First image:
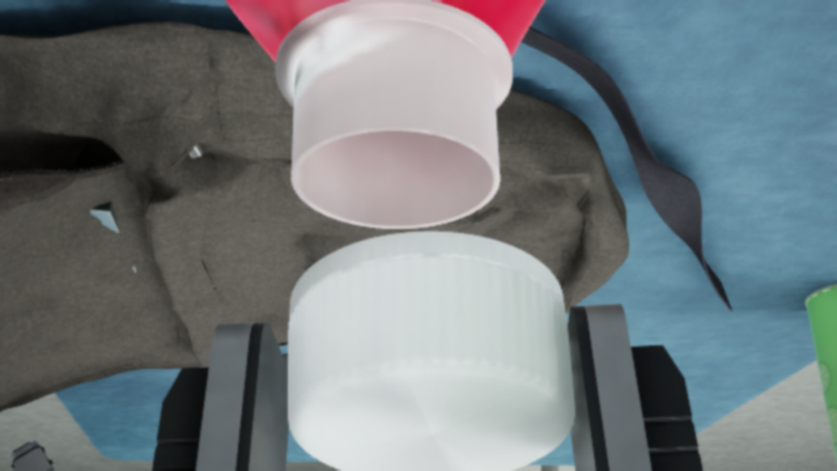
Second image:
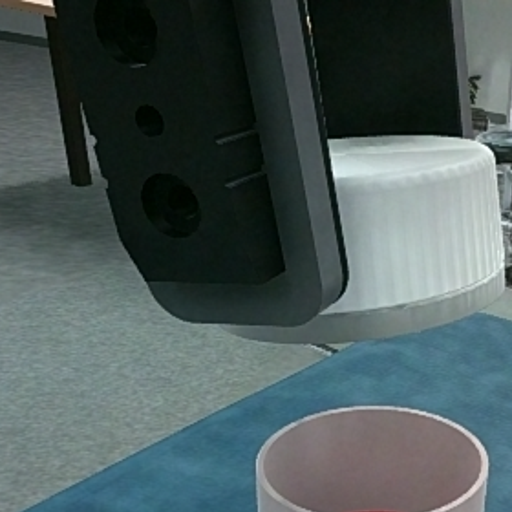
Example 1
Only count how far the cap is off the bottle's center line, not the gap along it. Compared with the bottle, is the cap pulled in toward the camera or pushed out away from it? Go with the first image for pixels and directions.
Pulled in
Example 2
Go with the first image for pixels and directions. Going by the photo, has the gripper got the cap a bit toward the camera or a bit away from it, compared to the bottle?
A bit toward the camera, 4.6 mm.
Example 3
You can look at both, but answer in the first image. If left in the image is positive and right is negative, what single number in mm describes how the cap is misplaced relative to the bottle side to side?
-4.6 mm
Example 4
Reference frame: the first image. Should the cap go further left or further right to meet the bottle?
left
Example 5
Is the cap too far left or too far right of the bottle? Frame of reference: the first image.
right
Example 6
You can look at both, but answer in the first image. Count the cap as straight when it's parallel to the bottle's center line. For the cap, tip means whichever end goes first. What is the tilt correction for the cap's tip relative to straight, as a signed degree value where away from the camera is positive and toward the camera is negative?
-10°
